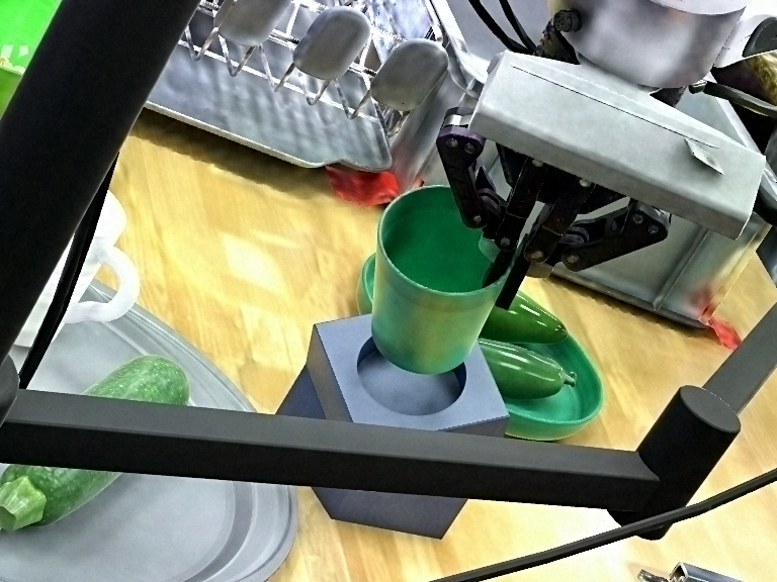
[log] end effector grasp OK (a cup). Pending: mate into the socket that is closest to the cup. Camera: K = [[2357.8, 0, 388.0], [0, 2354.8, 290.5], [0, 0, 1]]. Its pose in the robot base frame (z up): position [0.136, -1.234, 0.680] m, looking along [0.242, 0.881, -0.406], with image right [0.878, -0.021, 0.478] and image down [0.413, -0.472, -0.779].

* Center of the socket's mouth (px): (411, 369)
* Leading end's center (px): (422, 333)
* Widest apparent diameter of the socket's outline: 111 px
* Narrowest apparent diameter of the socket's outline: 89 px
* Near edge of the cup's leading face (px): (411, 373)
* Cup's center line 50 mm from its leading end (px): (437, 278)
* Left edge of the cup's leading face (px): (372, 320)
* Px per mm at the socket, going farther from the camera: 1.4
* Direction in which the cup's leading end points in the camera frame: [-0.15, 0.60, 0.78]
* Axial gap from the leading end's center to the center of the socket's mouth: 2.8 cm
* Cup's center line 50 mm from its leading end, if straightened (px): (436, 279)
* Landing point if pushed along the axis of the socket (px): (414, 363)

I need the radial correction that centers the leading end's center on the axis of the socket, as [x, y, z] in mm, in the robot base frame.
[-0.5, -4.4, -2.3]

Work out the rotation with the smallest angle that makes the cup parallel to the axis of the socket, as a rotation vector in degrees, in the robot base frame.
[0, 0, 0]

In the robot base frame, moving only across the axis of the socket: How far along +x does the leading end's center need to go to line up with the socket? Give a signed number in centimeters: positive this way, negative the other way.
-0.1

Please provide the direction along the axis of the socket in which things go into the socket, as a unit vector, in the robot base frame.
[0.31, 0.41, -0.85]

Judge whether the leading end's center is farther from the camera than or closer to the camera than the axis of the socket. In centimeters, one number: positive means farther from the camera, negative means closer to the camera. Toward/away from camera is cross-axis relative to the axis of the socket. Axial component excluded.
0.5

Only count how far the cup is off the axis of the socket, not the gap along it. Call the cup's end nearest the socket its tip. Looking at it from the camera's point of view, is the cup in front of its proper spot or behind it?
behind

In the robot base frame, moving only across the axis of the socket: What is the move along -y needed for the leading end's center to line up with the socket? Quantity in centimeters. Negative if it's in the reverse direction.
0.4

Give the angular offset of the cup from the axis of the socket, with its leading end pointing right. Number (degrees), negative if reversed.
0

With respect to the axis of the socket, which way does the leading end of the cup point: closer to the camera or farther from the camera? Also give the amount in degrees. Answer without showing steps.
0 deg
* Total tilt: 1 deg
